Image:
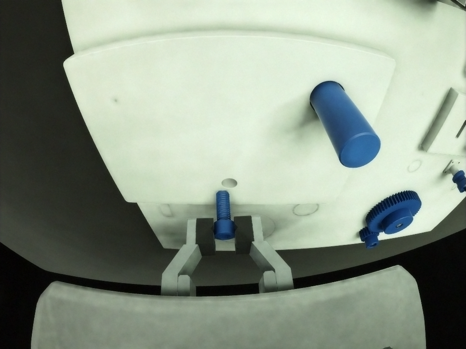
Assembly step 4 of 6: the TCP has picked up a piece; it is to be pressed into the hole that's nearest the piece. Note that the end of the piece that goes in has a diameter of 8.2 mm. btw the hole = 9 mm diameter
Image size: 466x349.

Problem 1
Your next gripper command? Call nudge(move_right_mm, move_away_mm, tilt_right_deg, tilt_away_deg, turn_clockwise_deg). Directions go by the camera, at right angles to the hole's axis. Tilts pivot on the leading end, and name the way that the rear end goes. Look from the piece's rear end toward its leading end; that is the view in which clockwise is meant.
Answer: nudge(3.9, -8.7, -4, -6, 0)
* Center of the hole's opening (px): (229, 183)
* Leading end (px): (222, 193)
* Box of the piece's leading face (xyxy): [216, 190, 229, 197]
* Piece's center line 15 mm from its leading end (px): (223, 215)
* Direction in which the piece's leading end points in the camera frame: [-0.07, -0.81, 0.59]
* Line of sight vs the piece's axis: 59 degrees
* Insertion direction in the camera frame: [0.00, -0.74, 0.67]
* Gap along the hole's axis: 1.1 mm
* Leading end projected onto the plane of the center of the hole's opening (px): (222, 192)
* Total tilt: 8 degrees
